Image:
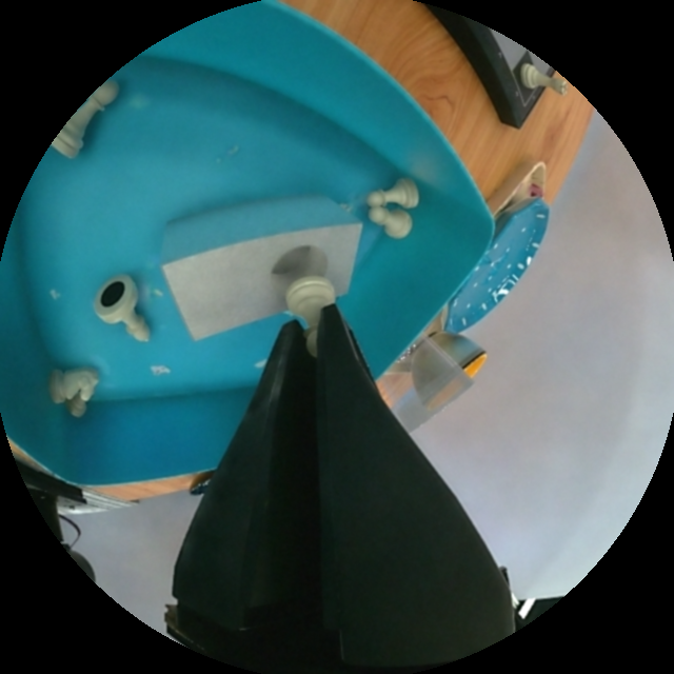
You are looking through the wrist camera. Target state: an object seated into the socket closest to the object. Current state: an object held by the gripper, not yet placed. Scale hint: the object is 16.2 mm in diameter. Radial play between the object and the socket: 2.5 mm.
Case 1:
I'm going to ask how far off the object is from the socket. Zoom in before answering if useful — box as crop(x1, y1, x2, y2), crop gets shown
crop(230, 200, 380, 350)
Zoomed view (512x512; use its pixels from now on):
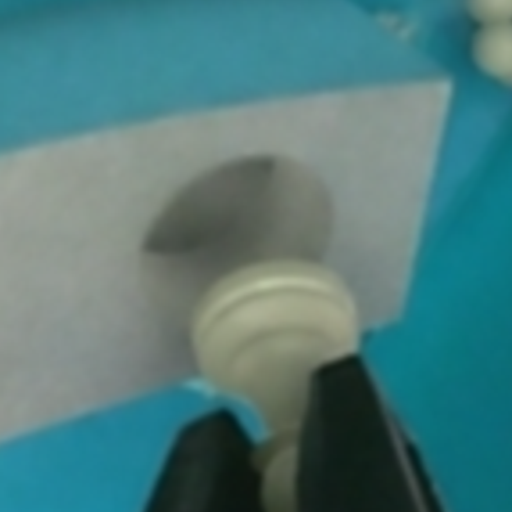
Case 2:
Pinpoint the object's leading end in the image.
[272, 317]
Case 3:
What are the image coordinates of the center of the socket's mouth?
[240, 247]
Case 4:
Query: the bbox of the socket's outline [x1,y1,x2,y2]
[139, 153, 334, 331]
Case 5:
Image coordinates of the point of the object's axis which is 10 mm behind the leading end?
[289, 396]
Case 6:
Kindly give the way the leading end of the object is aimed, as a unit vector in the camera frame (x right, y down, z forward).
[-0.22, -0.84, 0.50]
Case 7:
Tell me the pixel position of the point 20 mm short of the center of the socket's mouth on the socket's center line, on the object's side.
[333, 380]
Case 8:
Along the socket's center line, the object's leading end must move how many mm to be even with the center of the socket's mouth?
6 mm
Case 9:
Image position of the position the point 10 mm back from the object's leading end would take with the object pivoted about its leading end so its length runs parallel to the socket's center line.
[318, 383]
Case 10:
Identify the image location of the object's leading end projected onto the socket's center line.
[262, 280]
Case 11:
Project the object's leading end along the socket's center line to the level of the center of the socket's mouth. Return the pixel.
[250, 284]
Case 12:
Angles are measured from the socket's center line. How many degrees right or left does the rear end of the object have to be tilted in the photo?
17° right.
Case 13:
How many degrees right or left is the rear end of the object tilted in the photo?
17° left.
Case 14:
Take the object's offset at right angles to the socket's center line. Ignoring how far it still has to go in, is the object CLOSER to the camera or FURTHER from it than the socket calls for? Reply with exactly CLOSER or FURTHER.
FURTHER
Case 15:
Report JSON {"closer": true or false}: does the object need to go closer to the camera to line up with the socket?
{"closer": true}
